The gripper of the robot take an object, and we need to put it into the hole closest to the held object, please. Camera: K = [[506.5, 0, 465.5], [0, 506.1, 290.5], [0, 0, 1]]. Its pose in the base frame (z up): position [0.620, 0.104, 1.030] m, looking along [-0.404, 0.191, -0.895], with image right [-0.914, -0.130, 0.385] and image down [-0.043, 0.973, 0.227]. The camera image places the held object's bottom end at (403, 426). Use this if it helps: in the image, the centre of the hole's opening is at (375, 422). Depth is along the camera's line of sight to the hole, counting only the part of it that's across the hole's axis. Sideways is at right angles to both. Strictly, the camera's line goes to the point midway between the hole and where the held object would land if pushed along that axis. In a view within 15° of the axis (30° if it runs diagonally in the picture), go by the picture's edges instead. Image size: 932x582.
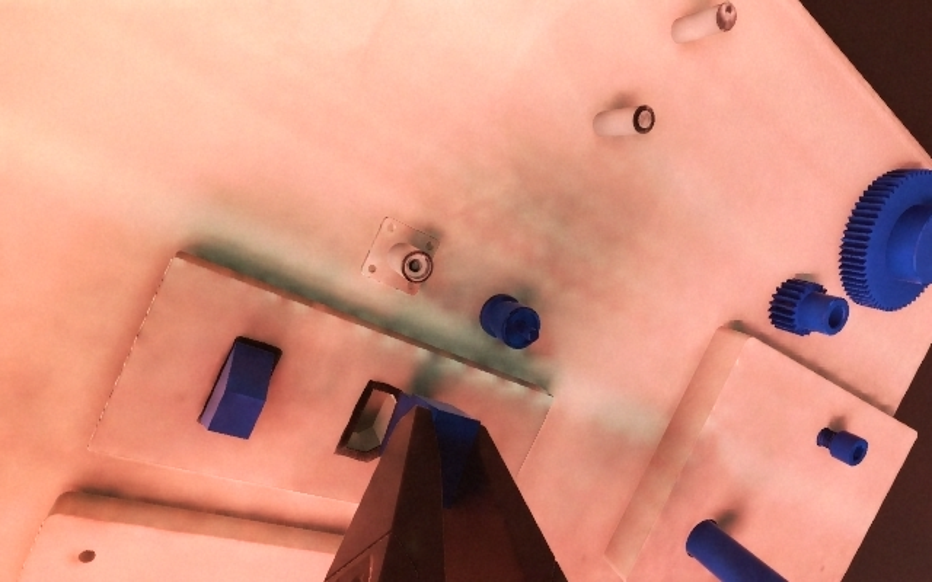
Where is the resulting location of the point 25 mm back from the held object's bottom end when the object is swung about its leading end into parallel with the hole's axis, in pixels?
(432, 476)

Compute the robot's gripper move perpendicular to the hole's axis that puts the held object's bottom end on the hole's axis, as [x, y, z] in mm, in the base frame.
[6.5, 1.2, 0.0]

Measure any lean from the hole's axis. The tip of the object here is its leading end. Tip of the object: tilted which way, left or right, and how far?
9° to the left

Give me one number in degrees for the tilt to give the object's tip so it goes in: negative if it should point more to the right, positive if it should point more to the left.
-9°

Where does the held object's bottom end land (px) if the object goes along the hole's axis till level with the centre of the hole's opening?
(398, 417)

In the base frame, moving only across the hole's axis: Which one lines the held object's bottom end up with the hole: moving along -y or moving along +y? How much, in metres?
+y, 0.0012 m

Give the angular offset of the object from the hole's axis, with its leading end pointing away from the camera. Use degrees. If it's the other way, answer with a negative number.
7

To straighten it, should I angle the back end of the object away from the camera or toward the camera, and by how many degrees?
Away from the camera, 7 degrees

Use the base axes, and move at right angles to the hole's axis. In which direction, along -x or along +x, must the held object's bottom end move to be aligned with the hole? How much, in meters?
+x, 0.0065 m

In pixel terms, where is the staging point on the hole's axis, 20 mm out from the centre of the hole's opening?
(393, 460)

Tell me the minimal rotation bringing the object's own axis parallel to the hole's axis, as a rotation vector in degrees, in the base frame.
[-10, 4, 0]

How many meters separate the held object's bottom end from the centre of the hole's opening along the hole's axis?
0.0053 m

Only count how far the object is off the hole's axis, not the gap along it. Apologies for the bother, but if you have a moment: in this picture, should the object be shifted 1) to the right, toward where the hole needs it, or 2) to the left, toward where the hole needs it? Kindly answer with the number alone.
2

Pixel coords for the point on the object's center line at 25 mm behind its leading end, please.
(441, 457)

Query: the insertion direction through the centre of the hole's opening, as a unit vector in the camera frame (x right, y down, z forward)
[-0.39, -0.23, 0.89]
